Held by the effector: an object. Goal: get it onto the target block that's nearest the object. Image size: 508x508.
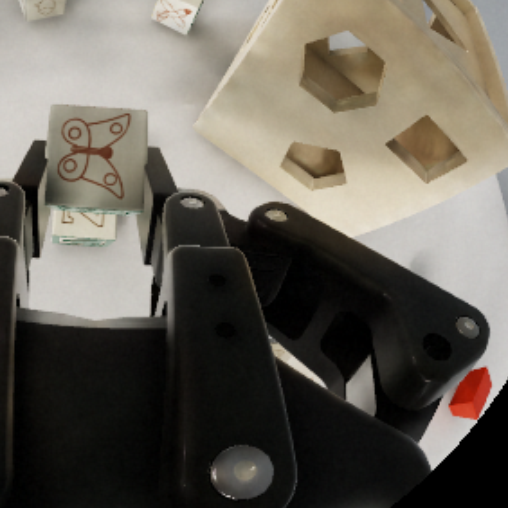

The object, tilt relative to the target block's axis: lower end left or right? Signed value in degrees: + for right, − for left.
2

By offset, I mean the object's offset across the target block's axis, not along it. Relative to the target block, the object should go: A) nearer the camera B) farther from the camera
A

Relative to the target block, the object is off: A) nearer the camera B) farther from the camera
B

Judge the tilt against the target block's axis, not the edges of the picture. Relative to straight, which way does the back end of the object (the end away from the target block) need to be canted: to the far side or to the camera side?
Far side

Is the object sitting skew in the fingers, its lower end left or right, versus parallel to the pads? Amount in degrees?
0°

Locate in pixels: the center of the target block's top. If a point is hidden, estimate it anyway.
(86, 205)

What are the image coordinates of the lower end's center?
(95, 172)

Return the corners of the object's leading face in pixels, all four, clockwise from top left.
(59, 130), (137, 135), (134, 215), (52, 210)

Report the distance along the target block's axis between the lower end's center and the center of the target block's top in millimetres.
Can't tell exactly when looking along the axis: about 33 to 50 mm. A look from the side would help.

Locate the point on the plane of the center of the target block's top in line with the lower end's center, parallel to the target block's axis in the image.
(87, 197)

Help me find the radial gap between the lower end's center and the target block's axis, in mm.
4.0 mm
